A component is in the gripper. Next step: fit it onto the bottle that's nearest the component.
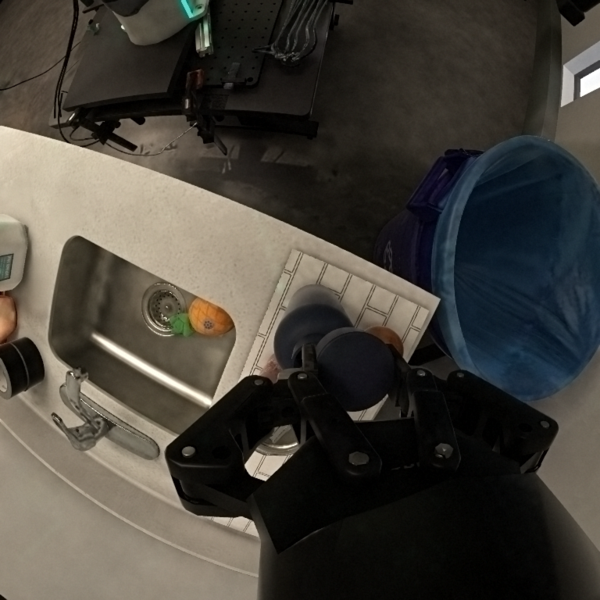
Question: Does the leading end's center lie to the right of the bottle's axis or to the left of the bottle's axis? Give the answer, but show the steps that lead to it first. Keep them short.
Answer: Leading end at (347, 362), bottle at (316, 366)
Gap along the axis ≈ 27.4 mm
Pushed straight on, it lands at (342, 347)
Its miss has a component of 28.8 px right
Scale that way ≈ 1.45 px/mm
Offset = 28.8 / 1.45 = 19.9 mm
Final answer: right

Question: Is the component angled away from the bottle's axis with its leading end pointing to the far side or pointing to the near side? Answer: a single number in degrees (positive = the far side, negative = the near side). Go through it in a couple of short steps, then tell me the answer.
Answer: Leading end at (347, 362)
20 mm back along its center line: (353, 369)
If it were straight, that would be at (351, 375)
The difference has a component of 5.3 px to the near side
At about 1.71 px/mm, that's 5.3 / 1.71 = 3.1 mm
Its tail end leans asin(3.1 / 20) = 9° that way, so its leading end points to the far side
Final answer: 9

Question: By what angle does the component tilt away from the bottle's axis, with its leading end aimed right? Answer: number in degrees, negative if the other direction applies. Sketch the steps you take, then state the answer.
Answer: Leading end at (347, 362)
20 mm back along its center line: (353, 369)
If it were straight, that would be at (351, 375)
The difference has a component of 2.3 px right
At about 1.88 px/mm, that's 2.3 / 1.88 = 1.2 mm
Its tail end leans asin(1.2 / 20) = 3° that way, so its leading end points left
Final answer: -3

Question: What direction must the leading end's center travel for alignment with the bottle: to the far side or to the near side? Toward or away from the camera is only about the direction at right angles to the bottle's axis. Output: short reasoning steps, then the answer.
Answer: Leading end at (347, 362), bottle at (316, 366)
Gap along the axis ≈ 27.4 mm
Pushed straight on, it lands at (342, 347)
Its miss has a component of 13.7 px to the near side
Scale that way ≈ 1.35 px/mm
Offset = 13.7 / 1.35 = 10.1 mm
Final answer: far side

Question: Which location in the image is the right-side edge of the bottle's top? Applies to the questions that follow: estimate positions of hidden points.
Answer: (342, 361)

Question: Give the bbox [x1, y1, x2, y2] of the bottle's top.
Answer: [290, 341, 342, 389]

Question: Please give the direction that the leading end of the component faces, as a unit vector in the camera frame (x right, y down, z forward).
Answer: [0.01, 0.01, 1.00]

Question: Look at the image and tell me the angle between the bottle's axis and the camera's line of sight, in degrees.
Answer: 22

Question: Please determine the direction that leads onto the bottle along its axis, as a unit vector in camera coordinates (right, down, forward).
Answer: [0.04, -0.16, 0.99]
